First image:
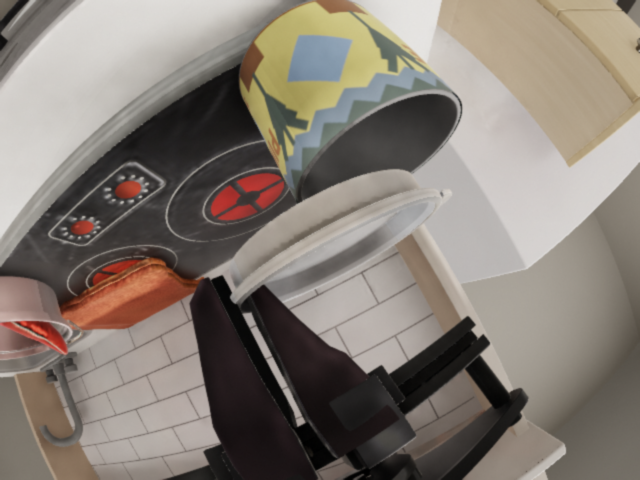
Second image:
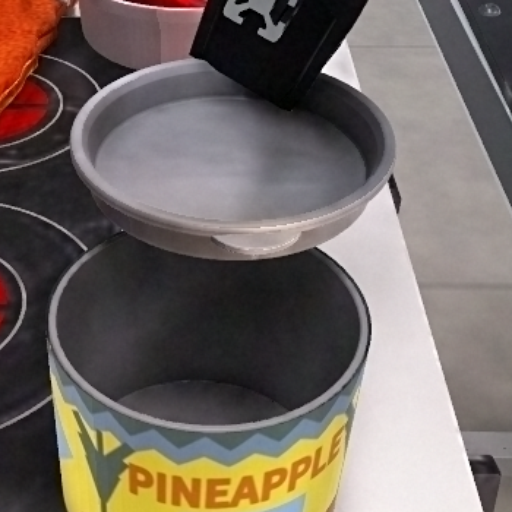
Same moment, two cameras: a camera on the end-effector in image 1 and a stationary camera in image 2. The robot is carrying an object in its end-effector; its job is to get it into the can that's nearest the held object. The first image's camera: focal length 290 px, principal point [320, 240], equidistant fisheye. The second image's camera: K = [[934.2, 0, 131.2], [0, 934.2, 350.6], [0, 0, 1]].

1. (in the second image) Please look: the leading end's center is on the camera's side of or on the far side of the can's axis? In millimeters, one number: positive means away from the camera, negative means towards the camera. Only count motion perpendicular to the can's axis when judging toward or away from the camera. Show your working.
The second image: leading end at [228, 173], can at [206, 311]
The first image: leading end at [325, 232], can at [384, 160]
Let g be the gap along the axis, d the offset away from the second image's camera, and s the offset to the right in the second image
s ≈ 2.7 mm
In the second image it looks 28.7 mm out along the axis: 0.75 g + 0.66 d - 0.01 s = 28.7
In the first image it looks 7.5 mm out along the axis: 0.93 g - 0.14 d - 0.33 s = 7.5
Solving: g = 13.3 mm, d = 28.4 mm
=> +28.4

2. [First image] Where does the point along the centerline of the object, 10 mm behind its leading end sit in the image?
[341, 263]

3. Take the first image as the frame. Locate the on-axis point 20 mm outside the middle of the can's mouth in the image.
[417, 211]

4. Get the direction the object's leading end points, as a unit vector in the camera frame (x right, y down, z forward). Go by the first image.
[-0.46, -0.86, 0.24]

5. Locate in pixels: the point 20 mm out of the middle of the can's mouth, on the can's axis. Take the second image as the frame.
[211, 228]

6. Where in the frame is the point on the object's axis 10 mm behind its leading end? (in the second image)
[231, 130]

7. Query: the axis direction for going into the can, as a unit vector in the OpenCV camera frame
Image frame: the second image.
[0.02, 0.72, 0.69]

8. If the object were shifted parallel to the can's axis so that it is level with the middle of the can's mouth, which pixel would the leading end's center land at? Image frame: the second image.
[225, 226]

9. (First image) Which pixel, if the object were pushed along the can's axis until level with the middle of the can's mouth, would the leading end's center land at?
[304, 194]

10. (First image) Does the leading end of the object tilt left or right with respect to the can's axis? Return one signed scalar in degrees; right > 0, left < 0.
0

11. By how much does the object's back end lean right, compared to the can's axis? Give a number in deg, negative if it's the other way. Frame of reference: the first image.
0

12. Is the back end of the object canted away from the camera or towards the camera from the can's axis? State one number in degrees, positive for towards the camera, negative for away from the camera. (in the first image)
0

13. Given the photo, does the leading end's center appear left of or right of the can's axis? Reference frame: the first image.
left

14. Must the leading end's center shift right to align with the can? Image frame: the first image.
yes
